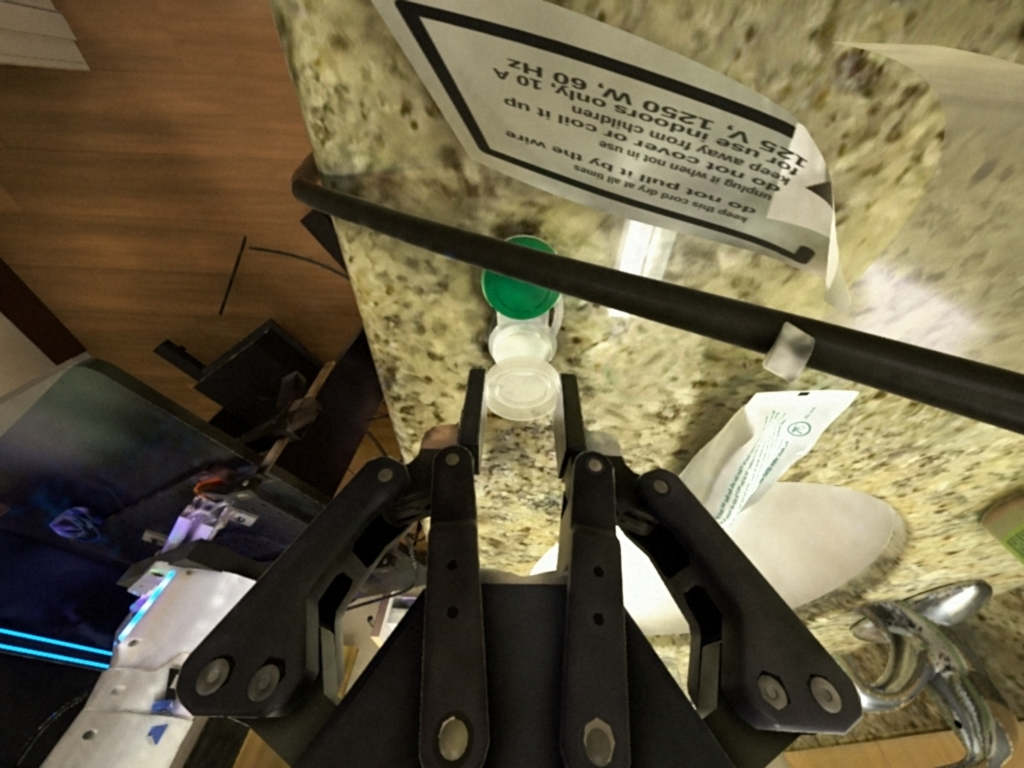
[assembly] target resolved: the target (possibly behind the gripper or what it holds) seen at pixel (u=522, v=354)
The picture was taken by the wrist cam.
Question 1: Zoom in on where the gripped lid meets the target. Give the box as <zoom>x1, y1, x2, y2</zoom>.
<zoom>480, 270, 610, 400</zoom>
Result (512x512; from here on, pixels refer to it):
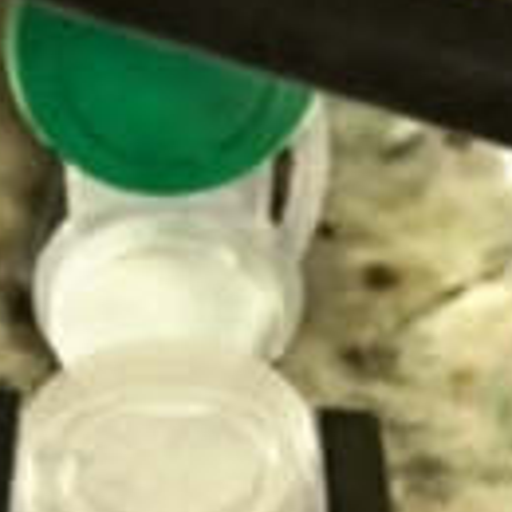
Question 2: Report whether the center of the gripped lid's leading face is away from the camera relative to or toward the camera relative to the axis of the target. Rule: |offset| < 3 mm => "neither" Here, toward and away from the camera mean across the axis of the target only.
neither
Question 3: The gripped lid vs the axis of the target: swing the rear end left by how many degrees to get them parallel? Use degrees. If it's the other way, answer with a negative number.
0
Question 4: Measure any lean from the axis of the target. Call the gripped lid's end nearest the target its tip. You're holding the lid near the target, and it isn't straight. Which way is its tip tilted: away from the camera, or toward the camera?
toward
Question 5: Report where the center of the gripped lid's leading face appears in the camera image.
(166, 448)
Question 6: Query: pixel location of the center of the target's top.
(166, 332)
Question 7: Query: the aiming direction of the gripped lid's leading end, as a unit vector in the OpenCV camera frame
[0.04, -0.72, 0.70]
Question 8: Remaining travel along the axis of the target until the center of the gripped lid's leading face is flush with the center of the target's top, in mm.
19.3 mm
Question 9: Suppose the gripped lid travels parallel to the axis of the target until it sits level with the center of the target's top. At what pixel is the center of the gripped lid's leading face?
(169, 344)
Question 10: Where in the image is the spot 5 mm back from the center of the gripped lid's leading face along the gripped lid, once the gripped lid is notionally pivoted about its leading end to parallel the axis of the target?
(166, 478)
